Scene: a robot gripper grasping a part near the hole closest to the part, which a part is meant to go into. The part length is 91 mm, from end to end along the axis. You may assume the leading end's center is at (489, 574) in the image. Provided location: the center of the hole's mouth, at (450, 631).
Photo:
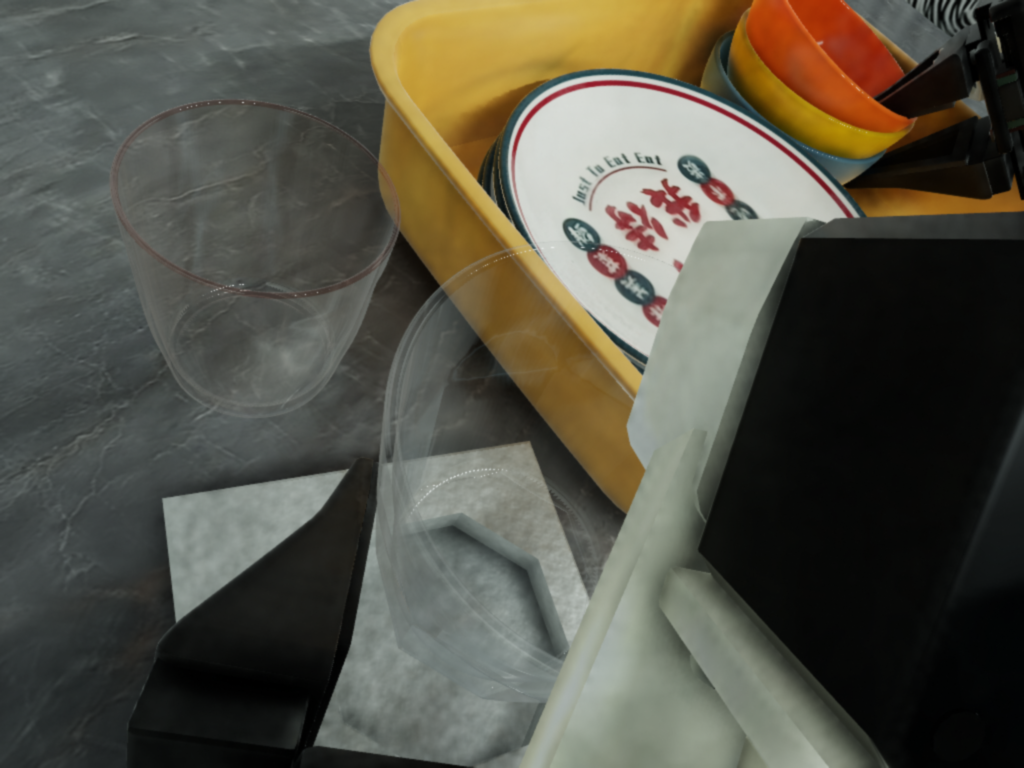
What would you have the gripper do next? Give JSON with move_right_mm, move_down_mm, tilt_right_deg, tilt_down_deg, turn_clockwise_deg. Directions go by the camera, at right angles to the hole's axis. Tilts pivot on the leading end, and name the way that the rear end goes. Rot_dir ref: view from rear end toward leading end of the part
{"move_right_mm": -7.7, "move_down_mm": 13.3, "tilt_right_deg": 2, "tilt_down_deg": -4, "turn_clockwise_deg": 0}
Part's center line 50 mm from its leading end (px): (551, 513)
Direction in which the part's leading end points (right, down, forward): [-0.29, 0.49, 0.82]
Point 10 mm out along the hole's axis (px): (460, 621)
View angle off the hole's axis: 20.9°
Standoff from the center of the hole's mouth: 10.4 mm
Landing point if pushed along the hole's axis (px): (478, 586)
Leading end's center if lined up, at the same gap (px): (461, 621)
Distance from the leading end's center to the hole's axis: 15.4 mm
